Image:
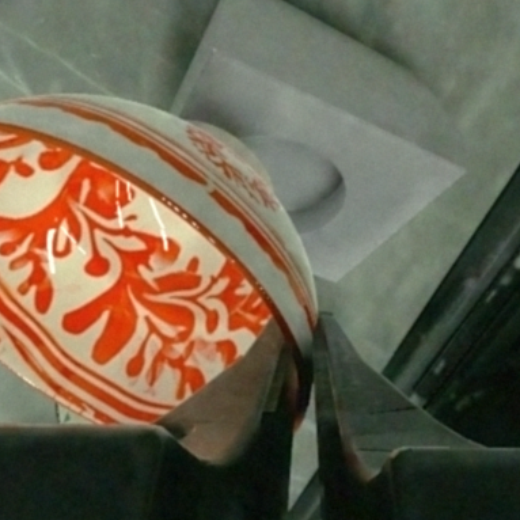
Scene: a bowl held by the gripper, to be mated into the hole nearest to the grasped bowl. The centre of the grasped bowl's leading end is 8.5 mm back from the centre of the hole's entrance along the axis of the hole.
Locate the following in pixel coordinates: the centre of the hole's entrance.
(270, 191)

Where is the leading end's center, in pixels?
(209, 183)

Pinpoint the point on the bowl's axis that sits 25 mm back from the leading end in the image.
(170, 230)

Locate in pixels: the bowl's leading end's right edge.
(275, 210)

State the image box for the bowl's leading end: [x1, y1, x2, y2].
[145, 118, 276, 239]

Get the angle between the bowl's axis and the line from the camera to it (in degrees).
47

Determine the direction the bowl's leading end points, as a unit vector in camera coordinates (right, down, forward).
[0.34, -0.62, 0.71]

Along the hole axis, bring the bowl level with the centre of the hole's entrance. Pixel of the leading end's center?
(213, 164)

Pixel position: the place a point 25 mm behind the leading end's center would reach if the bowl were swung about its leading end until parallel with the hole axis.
(196, 245)

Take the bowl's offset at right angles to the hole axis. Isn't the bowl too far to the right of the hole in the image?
No

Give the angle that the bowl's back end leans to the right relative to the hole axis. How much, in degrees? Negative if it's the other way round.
-19

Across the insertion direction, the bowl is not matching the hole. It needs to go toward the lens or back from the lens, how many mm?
Back from the lens, 8.7 mm.

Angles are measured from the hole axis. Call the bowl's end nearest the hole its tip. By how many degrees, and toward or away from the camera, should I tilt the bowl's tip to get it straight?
8 degrees, toward the camera.

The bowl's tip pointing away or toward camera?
away
